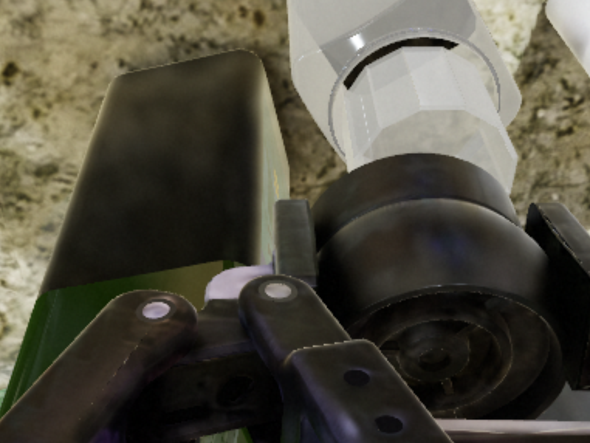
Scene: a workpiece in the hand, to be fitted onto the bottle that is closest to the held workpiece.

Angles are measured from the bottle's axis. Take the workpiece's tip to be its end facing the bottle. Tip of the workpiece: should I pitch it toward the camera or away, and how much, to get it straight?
Away, 2.1°
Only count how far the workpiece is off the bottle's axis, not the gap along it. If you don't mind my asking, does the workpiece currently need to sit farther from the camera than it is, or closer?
farther
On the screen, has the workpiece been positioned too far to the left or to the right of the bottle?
It has been positioned too far to the left.
